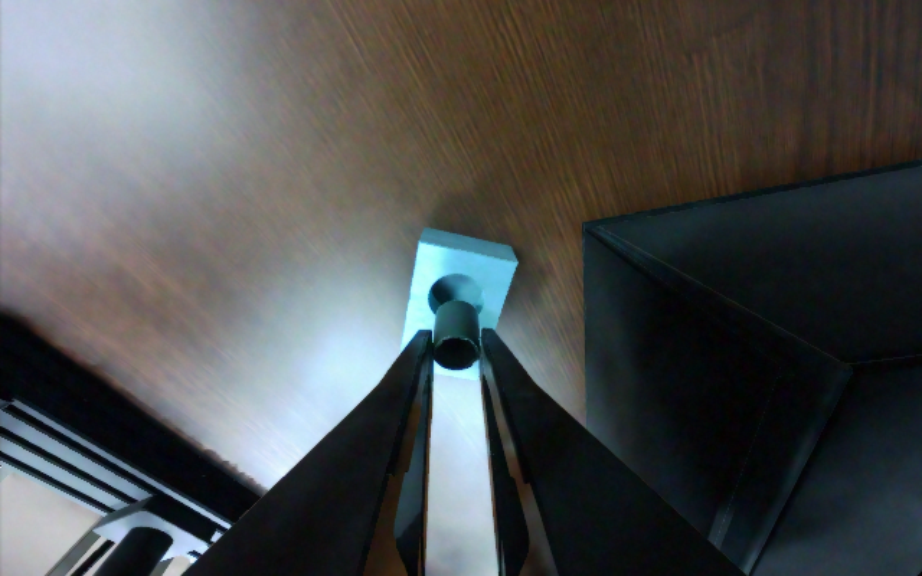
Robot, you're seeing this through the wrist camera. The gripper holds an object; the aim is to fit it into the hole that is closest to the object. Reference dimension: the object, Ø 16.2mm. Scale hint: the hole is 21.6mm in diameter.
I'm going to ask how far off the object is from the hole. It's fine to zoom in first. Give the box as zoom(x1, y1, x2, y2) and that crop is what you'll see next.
zoom(380, 260, 530, 410)
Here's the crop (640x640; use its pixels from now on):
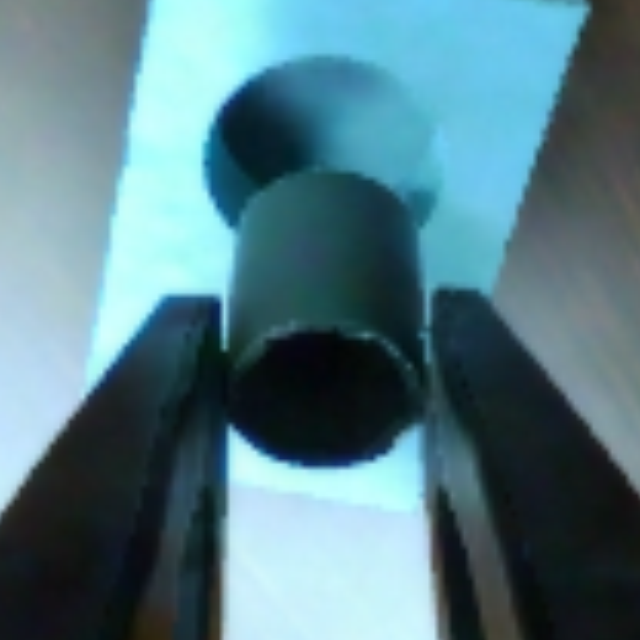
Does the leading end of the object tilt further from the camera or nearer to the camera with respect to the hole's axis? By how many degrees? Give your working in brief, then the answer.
If it were straight, the object would be seen about 32° from end-on
It's seen about 38° from end-on
Its tail end leans 38 - 32 = 6° further from the camera, so its leading end points nearer to the camera
Final answer: Nearer, 6 degrees
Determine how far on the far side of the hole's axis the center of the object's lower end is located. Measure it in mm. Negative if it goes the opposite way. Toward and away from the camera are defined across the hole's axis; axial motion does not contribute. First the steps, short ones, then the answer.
Leading end at (328, 240), hole at (325, 167)
Gap along the axis ≈ 4.2 mm
Pushed straight in, it lands at (328, 215)
Its miss has a component of 48.6 px further from the camera
Scale that way ≈ 9.69 px/mm
Offset = 48.6 / 9.69 = 5.0 mm
Final answer: 5.0
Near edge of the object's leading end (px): (330, 164)
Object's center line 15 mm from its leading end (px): (325, 360)
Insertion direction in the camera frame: [0.00, -0.45, 0.89]
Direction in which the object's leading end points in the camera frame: [0.00, -0.54, 0.84]
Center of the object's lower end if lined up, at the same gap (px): (324, 190)
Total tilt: 6 degrees
